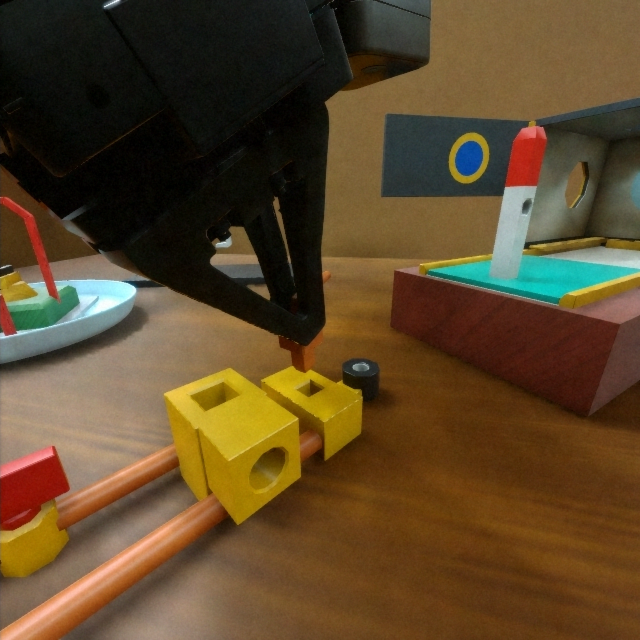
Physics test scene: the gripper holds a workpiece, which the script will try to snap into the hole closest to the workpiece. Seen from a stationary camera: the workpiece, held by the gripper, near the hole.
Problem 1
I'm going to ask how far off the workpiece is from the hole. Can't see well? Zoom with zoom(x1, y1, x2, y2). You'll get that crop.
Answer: zoom(250, 320, 350, 420)
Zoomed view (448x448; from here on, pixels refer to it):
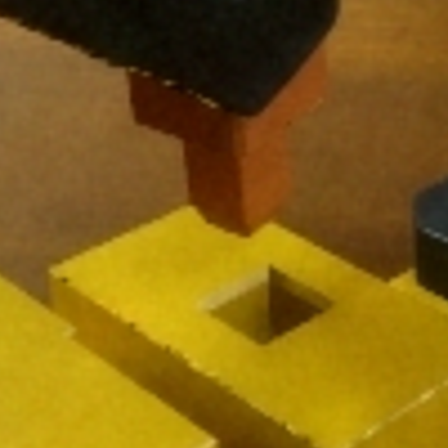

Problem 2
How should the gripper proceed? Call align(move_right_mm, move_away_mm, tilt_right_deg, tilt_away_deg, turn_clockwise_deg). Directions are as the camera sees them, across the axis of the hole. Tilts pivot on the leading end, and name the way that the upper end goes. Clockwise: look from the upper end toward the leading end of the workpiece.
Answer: align(2.0, -6.9, 4, 4, 9)

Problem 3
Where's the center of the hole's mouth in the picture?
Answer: (265, 303)

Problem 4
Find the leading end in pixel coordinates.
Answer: (244, 219)

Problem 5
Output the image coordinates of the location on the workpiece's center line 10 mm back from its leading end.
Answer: (235, 138)

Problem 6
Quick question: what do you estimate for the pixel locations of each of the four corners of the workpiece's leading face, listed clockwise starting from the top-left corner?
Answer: (199, 226), (239, 195), (288, 213), (248, 245)

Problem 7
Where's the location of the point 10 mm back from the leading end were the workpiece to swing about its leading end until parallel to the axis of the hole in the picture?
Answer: (241, 134)

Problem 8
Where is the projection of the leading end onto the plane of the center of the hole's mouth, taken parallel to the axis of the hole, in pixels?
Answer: (245, 269)
